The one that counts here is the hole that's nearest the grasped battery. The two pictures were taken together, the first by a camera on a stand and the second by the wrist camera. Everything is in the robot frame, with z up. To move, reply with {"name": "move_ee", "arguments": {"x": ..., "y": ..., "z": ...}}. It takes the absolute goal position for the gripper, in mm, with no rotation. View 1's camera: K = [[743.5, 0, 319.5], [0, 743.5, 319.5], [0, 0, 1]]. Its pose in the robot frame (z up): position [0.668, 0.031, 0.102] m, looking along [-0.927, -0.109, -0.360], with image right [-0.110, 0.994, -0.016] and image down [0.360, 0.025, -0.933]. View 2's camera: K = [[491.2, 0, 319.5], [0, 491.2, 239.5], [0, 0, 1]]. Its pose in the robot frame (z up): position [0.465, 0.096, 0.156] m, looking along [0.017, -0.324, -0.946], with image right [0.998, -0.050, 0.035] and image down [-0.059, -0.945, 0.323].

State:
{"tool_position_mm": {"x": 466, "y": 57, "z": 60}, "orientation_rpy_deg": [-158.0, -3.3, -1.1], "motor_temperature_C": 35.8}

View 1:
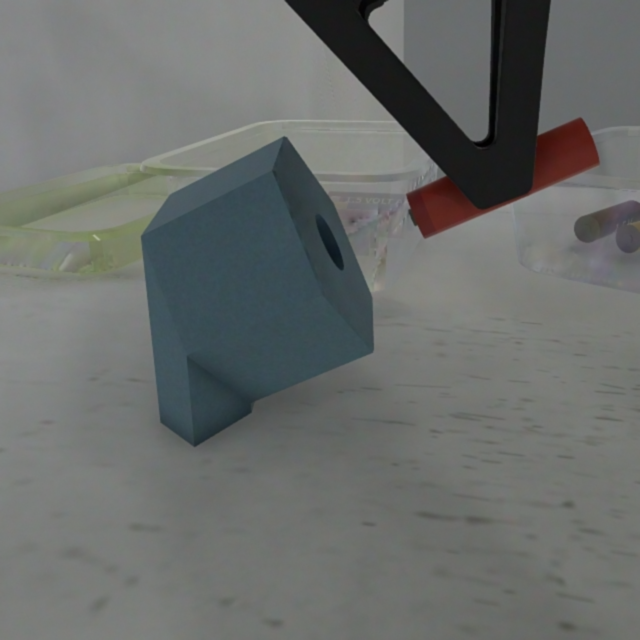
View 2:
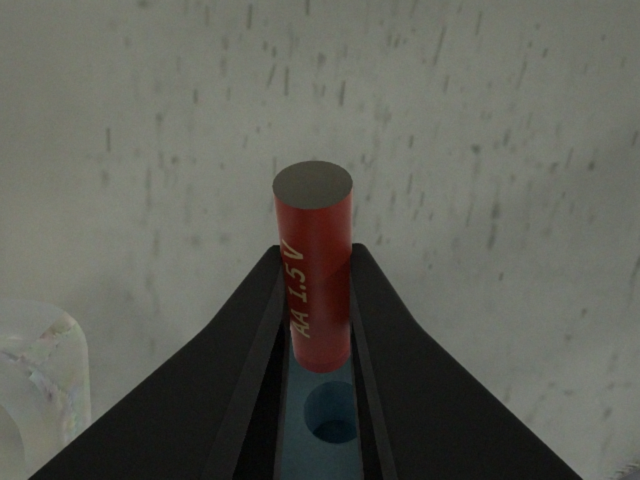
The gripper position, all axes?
{"x": 466, "y": 57, "z": 60}
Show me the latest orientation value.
[-158.0, -3.3, -1.1]
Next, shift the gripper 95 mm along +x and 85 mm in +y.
{"name": "move_ee", "arguments": {"x": 561, "y": 142, "z": 60}}
